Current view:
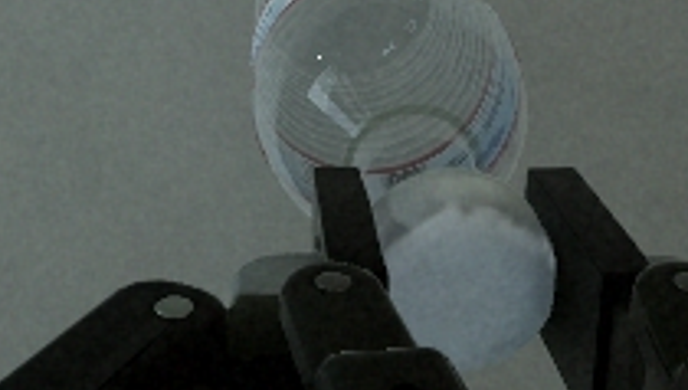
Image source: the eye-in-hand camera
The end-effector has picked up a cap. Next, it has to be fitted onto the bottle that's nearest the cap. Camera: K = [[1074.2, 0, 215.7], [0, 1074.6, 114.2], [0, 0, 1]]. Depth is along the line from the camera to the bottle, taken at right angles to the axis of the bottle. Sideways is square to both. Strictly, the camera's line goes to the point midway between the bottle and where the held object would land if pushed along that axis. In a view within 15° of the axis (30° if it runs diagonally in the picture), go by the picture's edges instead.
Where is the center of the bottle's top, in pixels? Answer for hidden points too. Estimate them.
(420, 192)

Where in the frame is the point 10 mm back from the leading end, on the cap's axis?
(459, 286)

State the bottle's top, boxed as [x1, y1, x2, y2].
[360, 135, 481, 247]

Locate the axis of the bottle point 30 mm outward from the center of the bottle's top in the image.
(448, 265)

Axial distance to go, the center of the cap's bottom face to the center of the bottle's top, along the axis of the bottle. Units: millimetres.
39.1 mm

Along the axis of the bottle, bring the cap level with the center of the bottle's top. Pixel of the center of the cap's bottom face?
(410, 160)

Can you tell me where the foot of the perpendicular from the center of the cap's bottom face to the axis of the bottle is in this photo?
(458, 292)

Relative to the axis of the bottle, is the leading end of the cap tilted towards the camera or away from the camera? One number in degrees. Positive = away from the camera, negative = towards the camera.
-1

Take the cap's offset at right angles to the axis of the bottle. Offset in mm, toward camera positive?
6.7 mm

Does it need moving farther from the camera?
Yes.
